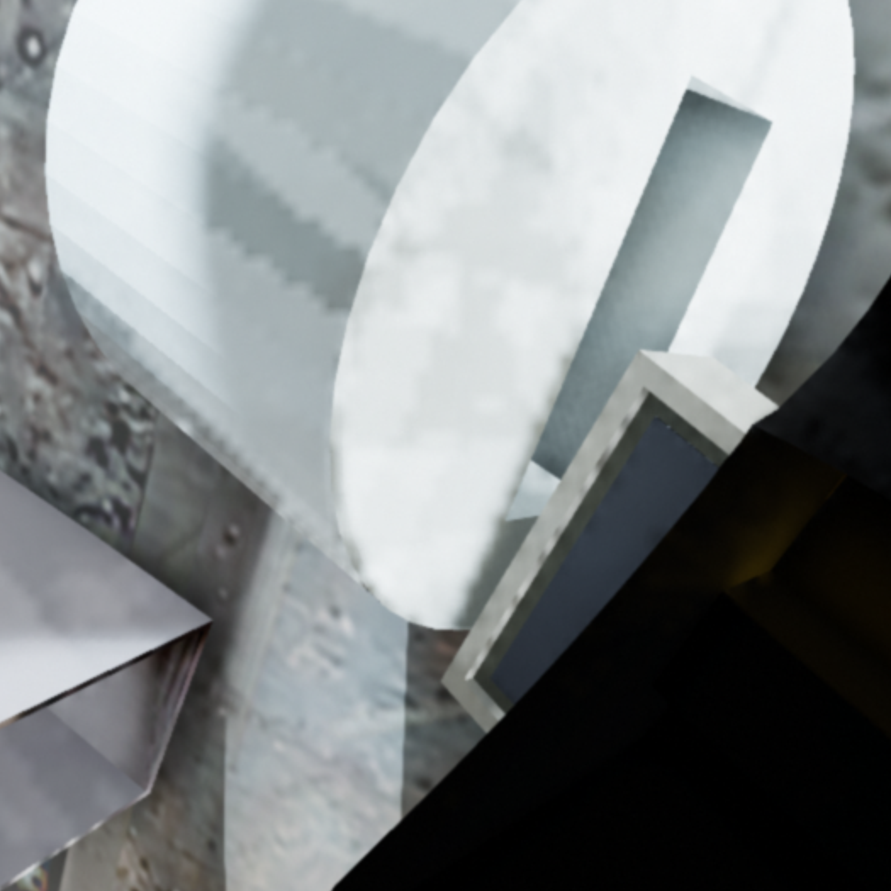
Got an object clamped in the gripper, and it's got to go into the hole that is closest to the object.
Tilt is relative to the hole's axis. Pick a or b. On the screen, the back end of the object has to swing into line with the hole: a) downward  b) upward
b
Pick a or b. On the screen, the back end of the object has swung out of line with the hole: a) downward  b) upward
a
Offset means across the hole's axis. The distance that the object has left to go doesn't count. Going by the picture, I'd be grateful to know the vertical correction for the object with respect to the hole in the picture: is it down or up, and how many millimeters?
Up, 20 mm
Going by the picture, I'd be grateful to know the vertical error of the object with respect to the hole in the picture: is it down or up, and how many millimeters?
Down, 20 mm
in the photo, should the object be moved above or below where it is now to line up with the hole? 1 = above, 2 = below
1
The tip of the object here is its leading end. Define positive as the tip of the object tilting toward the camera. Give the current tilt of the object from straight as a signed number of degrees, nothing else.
2
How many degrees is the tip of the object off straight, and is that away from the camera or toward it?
2°, toward the camera
